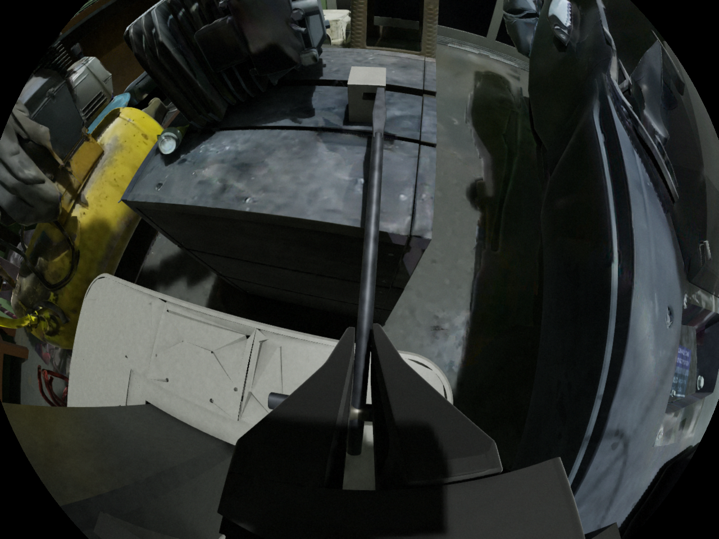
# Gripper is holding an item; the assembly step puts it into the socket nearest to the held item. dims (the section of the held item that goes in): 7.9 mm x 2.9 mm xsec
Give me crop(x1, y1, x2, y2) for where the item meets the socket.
crop(340, 20, 440, 120)
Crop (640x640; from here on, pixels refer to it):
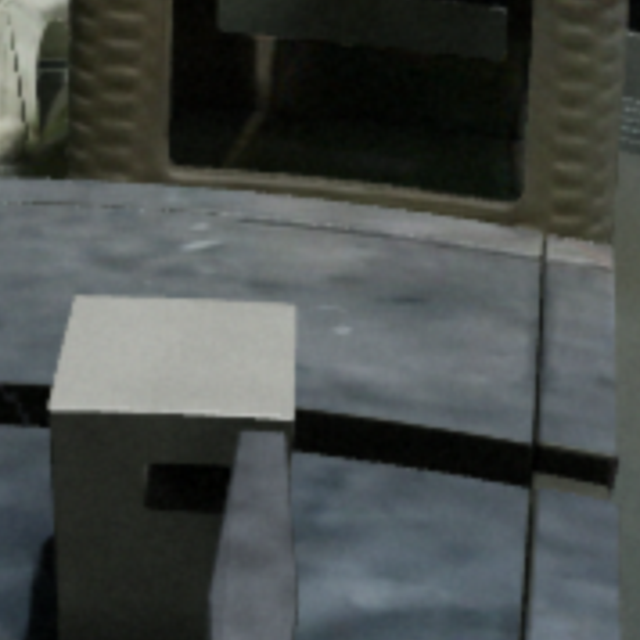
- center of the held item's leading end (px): (262, 433)
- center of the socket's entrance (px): (193, 488)
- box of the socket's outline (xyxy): [142, 462, 246, 514]
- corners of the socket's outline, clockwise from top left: (142, 462), (246, 466), (244, 514), (142, 510)
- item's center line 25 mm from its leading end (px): (254, 576)
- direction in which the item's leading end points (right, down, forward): [0.08, -0.97, 0.23]
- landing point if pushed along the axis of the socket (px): (264, 385)
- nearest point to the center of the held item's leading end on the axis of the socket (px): (188, 539)
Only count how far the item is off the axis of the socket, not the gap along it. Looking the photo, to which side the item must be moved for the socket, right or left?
Left
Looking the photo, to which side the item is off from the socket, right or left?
Right
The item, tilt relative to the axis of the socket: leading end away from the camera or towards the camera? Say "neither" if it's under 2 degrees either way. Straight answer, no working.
towards
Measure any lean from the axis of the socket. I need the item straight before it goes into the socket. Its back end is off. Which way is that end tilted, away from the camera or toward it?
Away from the camera.
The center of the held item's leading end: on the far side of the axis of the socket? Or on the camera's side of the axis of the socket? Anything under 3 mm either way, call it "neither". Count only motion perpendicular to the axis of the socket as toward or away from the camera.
camera's side
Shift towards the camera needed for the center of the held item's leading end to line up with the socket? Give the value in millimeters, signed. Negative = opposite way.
-16
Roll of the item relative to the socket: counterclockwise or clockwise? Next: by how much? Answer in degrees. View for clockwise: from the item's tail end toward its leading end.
clockwise, 1 degree
